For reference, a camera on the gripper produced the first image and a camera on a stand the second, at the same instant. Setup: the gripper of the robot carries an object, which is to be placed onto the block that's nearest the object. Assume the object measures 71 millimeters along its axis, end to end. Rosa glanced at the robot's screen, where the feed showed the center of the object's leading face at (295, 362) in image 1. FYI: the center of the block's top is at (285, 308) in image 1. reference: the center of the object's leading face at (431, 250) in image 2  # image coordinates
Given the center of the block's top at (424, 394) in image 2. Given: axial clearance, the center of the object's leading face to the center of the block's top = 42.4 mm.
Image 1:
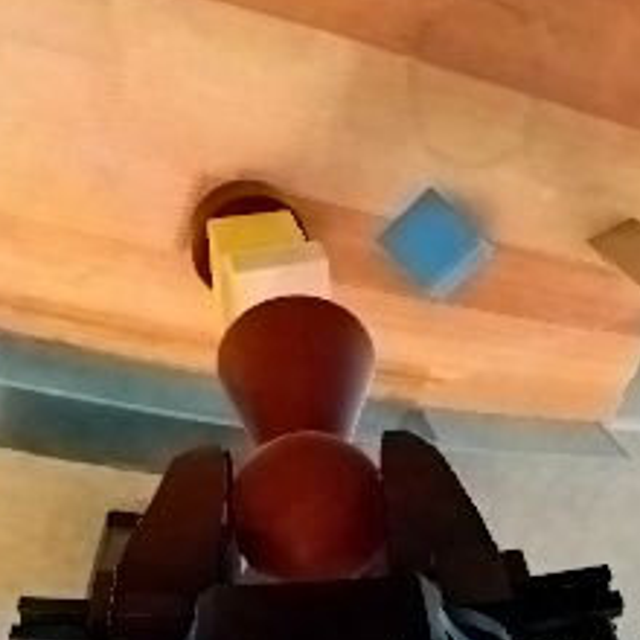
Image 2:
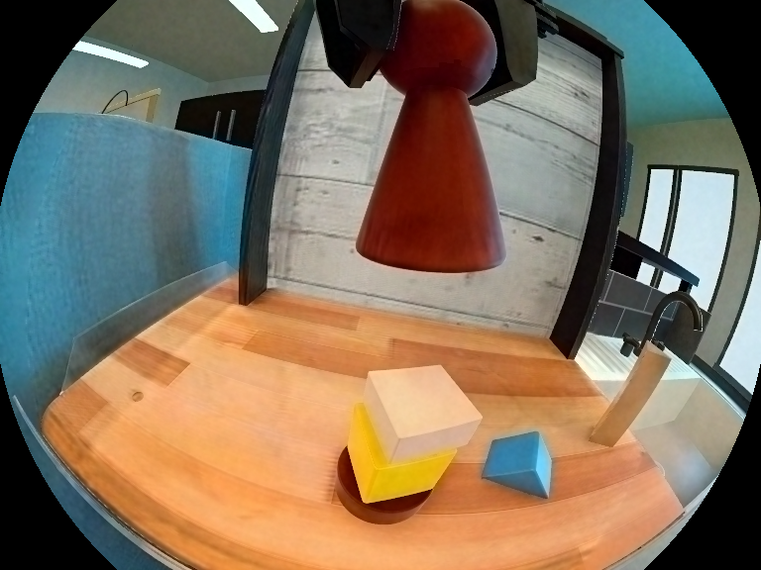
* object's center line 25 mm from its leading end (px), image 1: (300, 420)
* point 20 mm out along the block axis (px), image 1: (299, 342)
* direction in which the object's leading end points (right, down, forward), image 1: [-0.03, -0.30, 0.95]
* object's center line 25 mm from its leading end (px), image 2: (434, 154)
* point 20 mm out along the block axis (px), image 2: (442, 341)
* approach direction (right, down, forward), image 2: [-0.17, 0.93, 0.33]
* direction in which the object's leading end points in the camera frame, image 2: [-0.01, 0.93, 0.36]
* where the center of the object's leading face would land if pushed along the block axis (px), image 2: (399, 378)
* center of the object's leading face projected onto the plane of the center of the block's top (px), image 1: (266, 284)
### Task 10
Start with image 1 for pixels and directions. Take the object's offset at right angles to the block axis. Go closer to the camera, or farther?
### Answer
Farther.
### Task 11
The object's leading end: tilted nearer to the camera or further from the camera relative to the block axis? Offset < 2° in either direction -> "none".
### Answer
further
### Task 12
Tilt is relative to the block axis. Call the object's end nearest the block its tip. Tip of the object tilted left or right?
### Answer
Right
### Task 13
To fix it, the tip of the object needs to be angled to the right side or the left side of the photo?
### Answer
It needs to be angled to the left side.
